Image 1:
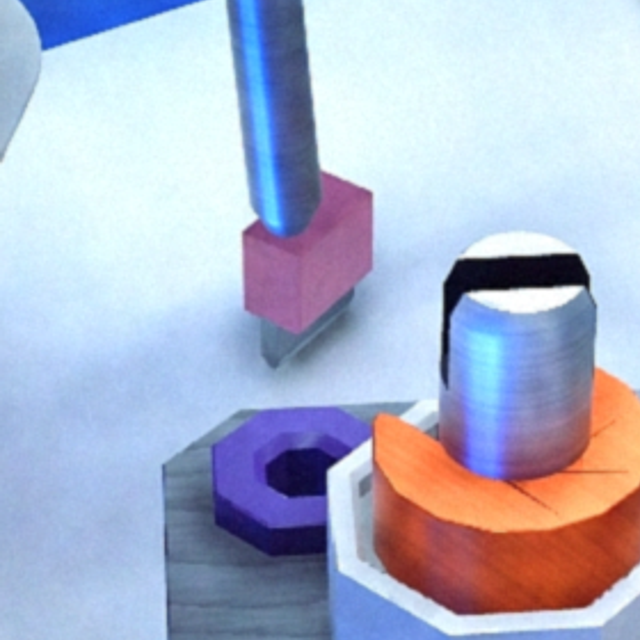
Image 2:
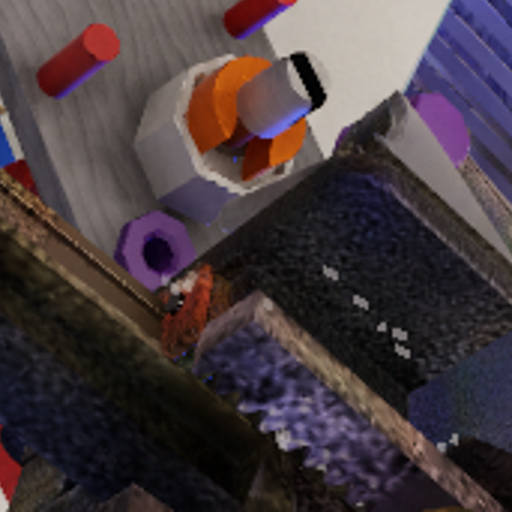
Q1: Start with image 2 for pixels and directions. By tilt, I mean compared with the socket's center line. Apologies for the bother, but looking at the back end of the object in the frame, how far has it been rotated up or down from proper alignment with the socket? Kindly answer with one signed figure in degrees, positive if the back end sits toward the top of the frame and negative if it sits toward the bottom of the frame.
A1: -4°
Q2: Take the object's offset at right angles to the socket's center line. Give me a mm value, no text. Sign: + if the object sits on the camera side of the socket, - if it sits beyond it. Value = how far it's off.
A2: 2.5
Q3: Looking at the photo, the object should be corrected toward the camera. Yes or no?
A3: No
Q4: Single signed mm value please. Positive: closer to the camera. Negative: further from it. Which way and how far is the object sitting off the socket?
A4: 2.5
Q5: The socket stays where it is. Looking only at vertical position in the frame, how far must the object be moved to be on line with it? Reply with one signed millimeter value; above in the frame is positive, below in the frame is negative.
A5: +0.7 mm
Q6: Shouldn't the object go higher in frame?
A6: Yes
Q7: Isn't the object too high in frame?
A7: No
